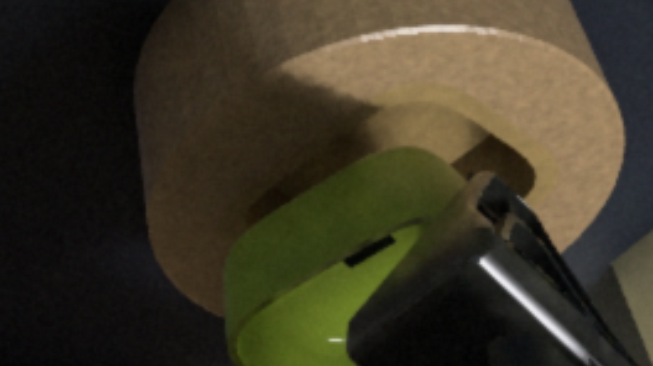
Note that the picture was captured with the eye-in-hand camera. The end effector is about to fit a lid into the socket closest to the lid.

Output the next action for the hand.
Tilt the lid's back end 10 degrees farther from the camera, pivoting on its leading end. Twist it 10 degrees counterclockwise, as seen from its back end. Shift the lid 6.0 mm right and 8.0 mm farther from the camera. Then push it straight in.
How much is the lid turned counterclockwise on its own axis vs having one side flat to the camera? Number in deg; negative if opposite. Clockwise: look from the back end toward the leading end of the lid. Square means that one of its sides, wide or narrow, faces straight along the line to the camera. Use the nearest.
22
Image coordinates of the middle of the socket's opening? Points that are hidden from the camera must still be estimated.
[391, 203]
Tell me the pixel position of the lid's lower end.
[366, 243]
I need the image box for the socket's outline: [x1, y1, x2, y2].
[245, 100, 535, 290]
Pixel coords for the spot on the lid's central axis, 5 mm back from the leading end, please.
[372, 264]
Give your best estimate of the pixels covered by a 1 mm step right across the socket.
5.4
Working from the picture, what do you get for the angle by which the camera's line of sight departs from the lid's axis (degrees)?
46 degrees
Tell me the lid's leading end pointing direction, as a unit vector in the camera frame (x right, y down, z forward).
[-0.16, -0.60, 0.79]
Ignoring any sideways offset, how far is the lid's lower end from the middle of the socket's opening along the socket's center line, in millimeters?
13.0 mm
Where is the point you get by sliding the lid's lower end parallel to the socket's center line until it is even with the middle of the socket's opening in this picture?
[352, 186]
